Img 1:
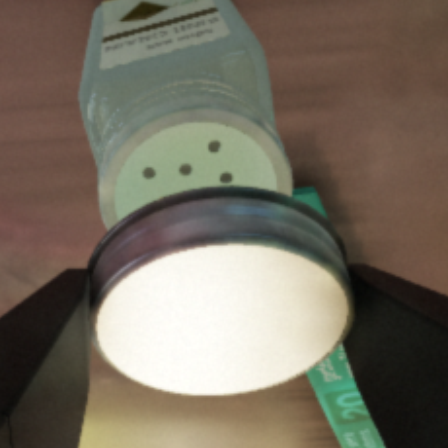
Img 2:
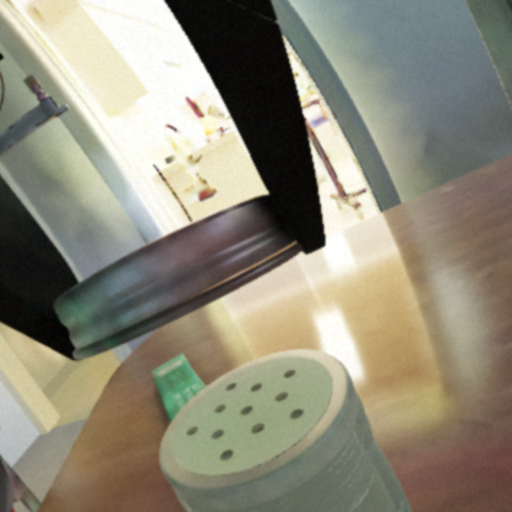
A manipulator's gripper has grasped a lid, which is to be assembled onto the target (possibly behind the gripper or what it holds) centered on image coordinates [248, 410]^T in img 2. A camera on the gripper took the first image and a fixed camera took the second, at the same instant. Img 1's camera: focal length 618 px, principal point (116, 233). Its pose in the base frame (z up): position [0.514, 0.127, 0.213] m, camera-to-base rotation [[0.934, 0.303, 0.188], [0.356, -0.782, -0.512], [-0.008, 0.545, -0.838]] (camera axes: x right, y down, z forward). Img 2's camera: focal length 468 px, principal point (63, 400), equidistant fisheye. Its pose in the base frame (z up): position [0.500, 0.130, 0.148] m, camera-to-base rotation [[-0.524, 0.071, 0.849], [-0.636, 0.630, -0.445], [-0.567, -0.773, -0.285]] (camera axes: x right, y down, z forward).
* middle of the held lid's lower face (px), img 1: (213, 280)
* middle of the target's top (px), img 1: (196, 198)
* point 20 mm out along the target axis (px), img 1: (208, 255)
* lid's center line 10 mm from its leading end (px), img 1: (219, 327)
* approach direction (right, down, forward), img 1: [0.01, -0.54, 0.84]
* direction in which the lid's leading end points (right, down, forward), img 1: [0.02, -0.71, 0.70]
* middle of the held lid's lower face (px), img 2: (190, 301)
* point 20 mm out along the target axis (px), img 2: (196, 317)
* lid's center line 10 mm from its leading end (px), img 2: (164, 250)
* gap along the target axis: 21.7 mm
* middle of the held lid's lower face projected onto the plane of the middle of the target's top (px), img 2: (245, 399)
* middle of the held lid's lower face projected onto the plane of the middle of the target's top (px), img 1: (200, 216)
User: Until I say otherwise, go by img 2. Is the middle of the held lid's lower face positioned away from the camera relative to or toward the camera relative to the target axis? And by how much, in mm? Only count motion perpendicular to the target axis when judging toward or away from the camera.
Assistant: 4.2 mm away
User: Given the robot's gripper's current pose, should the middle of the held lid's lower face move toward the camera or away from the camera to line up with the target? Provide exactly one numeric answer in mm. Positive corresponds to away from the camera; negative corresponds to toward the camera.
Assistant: -4.2
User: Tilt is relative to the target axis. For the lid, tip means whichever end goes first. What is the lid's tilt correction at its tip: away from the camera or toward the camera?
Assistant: The tip needs 11° away from the camera.
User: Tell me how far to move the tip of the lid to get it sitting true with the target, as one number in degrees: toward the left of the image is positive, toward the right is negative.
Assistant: -5°
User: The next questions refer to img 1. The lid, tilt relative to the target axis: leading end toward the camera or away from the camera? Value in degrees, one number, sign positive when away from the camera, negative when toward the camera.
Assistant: -12
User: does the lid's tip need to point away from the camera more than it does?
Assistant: yes
